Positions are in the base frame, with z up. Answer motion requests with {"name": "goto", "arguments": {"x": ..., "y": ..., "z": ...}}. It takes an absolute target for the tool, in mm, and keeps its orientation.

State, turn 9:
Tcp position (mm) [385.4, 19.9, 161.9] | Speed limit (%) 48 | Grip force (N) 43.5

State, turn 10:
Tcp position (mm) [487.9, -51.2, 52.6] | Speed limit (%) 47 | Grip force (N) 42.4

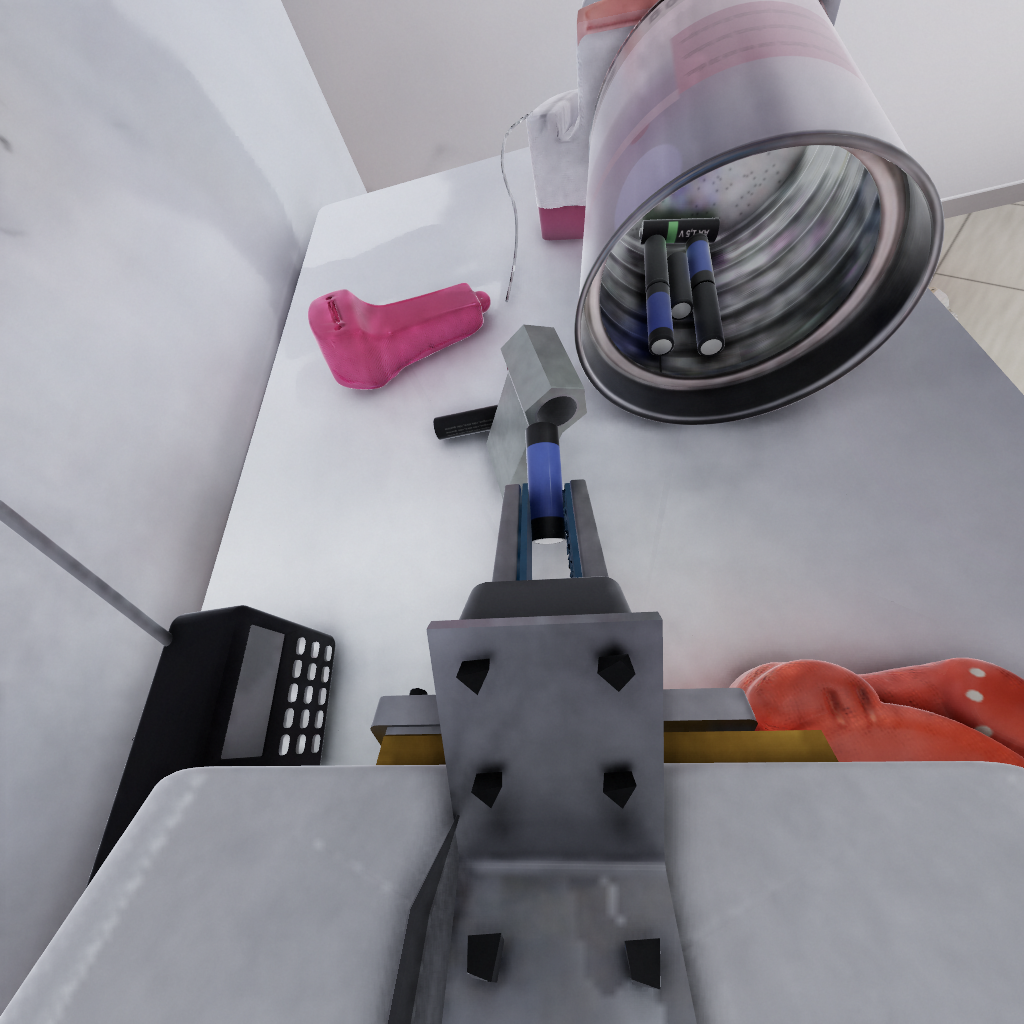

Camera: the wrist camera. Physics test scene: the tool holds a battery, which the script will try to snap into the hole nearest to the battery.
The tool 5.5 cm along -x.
{"name": "goto", "arguments": {"x": 432.9, "y": -51.2, "z": 52.6}}

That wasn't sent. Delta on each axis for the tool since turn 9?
[102.5, -71.1, -109.3]
